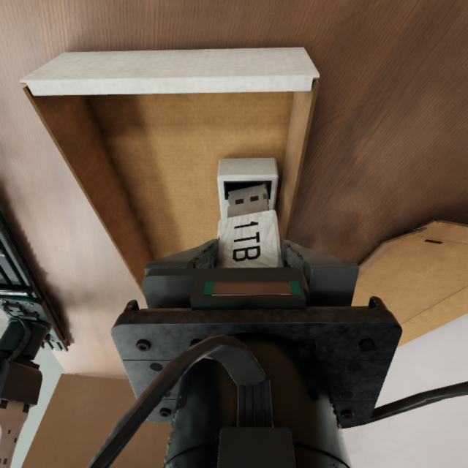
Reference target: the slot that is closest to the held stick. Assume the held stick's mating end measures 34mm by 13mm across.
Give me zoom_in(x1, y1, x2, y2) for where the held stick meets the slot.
zoom_in(180, 160, 330, 310)
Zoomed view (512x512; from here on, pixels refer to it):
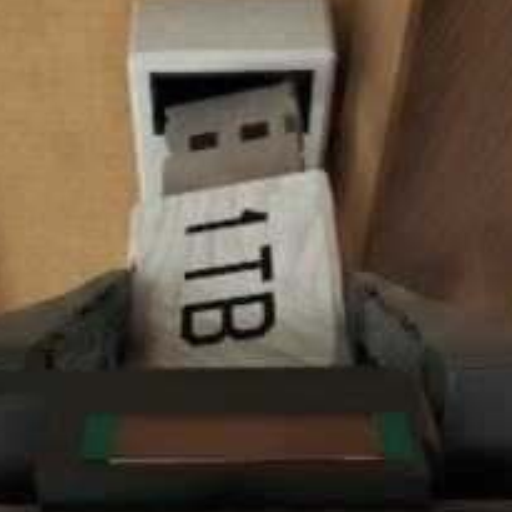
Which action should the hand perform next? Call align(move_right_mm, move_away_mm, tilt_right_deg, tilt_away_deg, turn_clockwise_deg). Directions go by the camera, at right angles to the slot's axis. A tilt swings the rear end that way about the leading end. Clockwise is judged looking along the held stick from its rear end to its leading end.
align(-0.6, -0.1, 0, 0, 14)
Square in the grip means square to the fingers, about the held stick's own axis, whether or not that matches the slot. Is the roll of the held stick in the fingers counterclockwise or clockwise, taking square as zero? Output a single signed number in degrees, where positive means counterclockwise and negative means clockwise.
+12
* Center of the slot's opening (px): (231, 104)
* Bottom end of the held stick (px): (233, 109)
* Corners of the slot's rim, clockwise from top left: (156, 78), (306, 76), (301, 129), (160, 130)
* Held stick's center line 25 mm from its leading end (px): (235, 174)
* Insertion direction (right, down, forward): [0.02, -0.75, 0.66]
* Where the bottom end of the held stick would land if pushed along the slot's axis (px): (233, 104)
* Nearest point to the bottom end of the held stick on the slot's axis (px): (231, 109)
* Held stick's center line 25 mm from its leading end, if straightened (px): (235, 174)
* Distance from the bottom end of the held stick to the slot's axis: 1 mm
